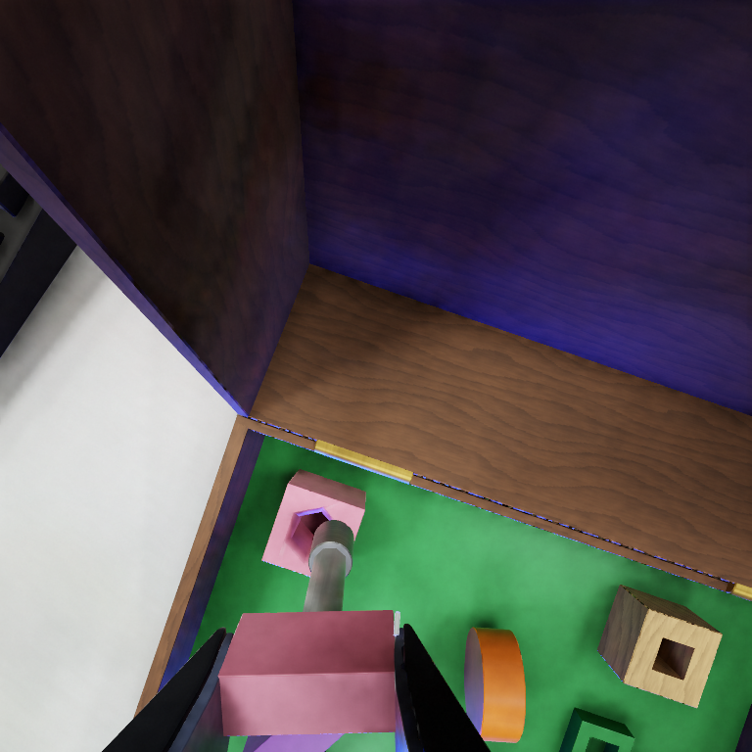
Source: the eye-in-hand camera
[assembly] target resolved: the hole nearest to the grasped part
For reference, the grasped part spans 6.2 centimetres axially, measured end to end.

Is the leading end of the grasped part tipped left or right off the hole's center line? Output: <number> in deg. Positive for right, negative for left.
-2

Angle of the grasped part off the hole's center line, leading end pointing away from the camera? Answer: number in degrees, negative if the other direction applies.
-8

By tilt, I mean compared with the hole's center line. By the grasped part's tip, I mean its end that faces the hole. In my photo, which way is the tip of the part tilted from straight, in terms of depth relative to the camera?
Toward the camera

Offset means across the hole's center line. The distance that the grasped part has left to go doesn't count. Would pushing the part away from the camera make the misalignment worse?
No

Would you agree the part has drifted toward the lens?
Yes

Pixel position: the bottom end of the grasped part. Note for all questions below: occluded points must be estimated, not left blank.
(334, 538)

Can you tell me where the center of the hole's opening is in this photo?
(313, 535)

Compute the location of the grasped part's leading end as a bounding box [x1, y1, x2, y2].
[314, 519, 354, 557]

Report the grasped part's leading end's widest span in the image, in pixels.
40 px

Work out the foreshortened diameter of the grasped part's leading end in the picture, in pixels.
38 px

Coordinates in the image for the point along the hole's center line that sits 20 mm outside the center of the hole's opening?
(305, 557)

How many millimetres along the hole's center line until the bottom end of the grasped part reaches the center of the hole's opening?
18.3 mm

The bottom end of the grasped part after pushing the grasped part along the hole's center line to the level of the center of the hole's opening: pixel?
(338, 520)

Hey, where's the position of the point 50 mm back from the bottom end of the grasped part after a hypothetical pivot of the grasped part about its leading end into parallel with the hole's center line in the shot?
(314, 621)
